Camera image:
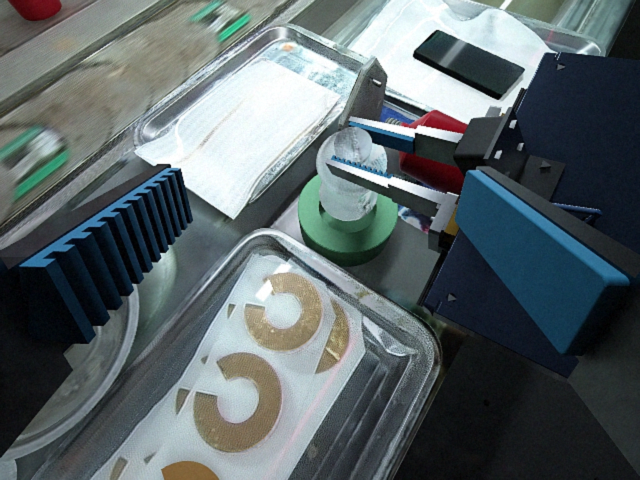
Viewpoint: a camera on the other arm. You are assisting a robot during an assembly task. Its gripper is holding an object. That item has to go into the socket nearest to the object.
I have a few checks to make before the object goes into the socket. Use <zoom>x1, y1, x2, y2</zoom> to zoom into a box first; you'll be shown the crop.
<zoom>270, 30, 490, 250</zoom>
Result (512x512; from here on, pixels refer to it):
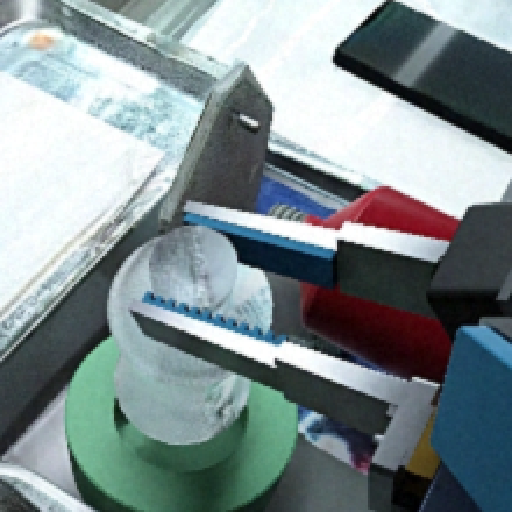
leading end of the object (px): (182, 378)
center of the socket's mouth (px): (180, 411)
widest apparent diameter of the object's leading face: 136 px
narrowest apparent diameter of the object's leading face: 130 px
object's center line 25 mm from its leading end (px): (184, 360)
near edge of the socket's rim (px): (173, 471)
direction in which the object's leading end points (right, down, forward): [0.06, 0.15, 0.99]
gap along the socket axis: 27.2 mm
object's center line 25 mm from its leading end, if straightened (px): (186, 345)
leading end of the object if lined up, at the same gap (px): (184, 380)
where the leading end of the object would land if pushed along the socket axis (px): (178, 409)
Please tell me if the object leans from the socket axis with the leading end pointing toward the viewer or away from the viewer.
away
